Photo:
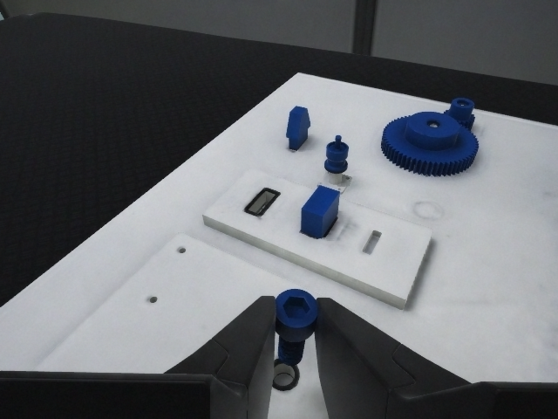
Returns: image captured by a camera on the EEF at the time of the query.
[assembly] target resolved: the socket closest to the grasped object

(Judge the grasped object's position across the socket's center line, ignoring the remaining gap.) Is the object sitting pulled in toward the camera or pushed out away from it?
Pulled in toward the camera, 5 mm.

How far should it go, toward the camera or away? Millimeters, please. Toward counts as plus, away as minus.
-5 mm

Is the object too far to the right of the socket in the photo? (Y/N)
Y

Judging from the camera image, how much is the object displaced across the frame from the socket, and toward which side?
3 mm toward the right

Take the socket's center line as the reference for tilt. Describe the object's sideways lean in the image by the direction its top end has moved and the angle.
Right, 4°

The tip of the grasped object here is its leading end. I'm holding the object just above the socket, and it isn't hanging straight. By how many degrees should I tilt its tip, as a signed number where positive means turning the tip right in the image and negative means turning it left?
4°

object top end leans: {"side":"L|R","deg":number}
{"side":"R","deg":4}
